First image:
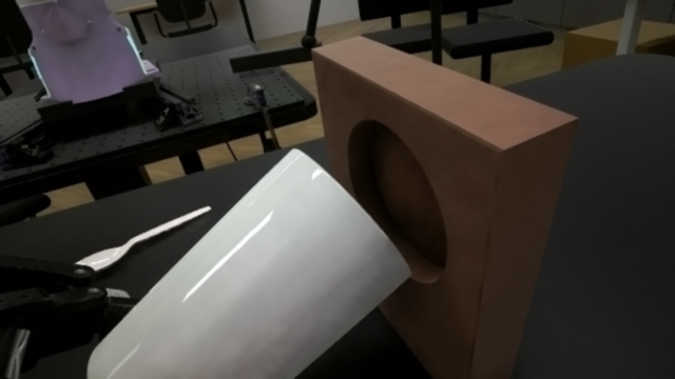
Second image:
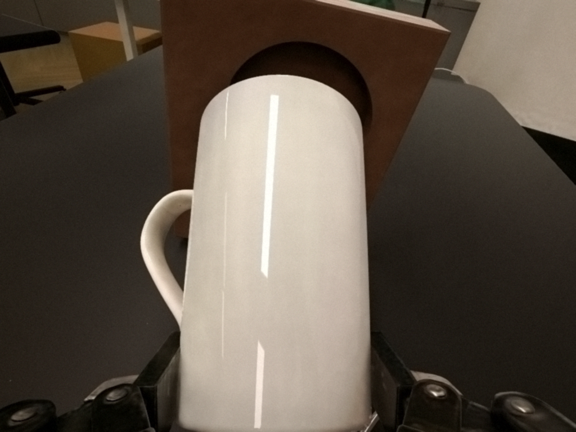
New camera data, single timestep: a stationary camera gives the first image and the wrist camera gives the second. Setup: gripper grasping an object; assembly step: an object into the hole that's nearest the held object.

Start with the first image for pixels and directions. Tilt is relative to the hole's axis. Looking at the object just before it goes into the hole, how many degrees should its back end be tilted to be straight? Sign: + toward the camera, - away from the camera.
+12°
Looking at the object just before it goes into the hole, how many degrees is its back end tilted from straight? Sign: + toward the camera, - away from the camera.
-12°
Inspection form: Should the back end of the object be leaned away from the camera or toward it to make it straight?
The back end should be leaned 12° toward the camera.
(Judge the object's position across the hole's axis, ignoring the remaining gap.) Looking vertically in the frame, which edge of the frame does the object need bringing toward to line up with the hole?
The bottom edge
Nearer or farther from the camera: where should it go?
nearer
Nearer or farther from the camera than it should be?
farther
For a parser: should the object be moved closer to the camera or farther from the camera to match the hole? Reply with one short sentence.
It should be moved closer to the camera.
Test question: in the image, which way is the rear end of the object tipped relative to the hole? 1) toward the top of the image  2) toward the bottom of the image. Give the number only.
2
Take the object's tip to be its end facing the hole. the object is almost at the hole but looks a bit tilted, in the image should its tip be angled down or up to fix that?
its tip should be angled down.
